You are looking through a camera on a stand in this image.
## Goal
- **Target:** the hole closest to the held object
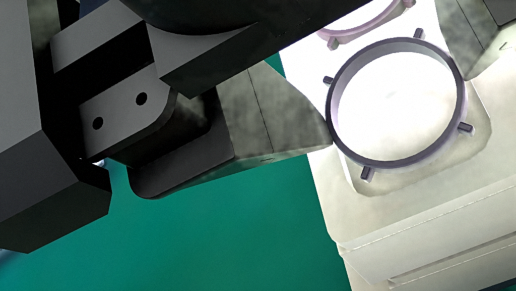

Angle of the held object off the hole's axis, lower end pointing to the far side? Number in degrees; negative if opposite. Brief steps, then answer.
If it were straight, the held object would be seen about 37° from end-on
It's seen about 26° from end-on
Its top leans 37 - 26 = 11° to the near side, so its lower end points to the far side
=> 11
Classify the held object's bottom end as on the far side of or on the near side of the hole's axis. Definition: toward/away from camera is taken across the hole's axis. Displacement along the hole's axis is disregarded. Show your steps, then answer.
Lower end at (396, 108), hole at (401, 114)
Gap along the axis ≈ 6.0 mm
Pushed straight in, it lands at (402, 117)
Its miss has a component of 2.2 px to the near side
Scale that way ≈ 2.35 px/mm
Offset = 2.2 / 2.35 = 0.9 mm
=> Near side
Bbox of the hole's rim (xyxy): [319, 29, 504, 208]
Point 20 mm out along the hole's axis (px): (381, 83)
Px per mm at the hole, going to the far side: 2.3
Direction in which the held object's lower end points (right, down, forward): [0.45, 0.31, 0.84]
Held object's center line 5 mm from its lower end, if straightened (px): (391, 100)
